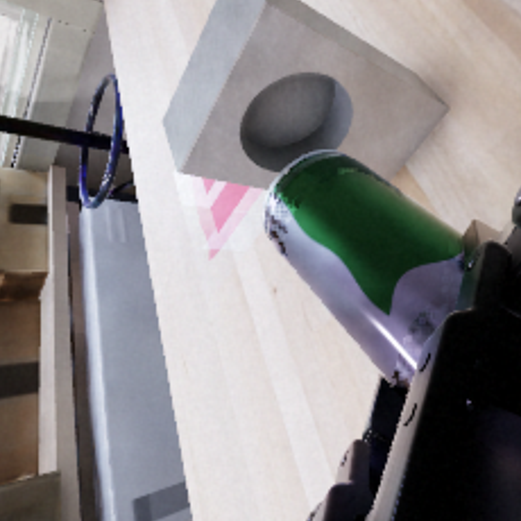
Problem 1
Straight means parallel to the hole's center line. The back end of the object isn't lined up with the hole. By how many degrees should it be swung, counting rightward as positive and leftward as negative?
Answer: -14°
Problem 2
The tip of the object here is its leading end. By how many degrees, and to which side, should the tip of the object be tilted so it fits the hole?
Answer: 14° to the right
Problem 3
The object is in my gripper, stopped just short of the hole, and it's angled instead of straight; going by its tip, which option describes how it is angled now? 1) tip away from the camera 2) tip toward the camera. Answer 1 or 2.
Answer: 1
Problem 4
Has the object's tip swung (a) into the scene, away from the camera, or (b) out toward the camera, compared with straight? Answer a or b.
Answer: a
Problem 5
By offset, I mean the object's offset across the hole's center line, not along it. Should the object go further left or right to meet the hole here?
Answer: right
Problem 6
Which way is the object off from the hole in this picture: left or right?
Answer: left
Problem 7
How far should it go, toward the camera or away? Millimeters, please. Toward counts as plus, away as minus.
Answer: +9.0 mm
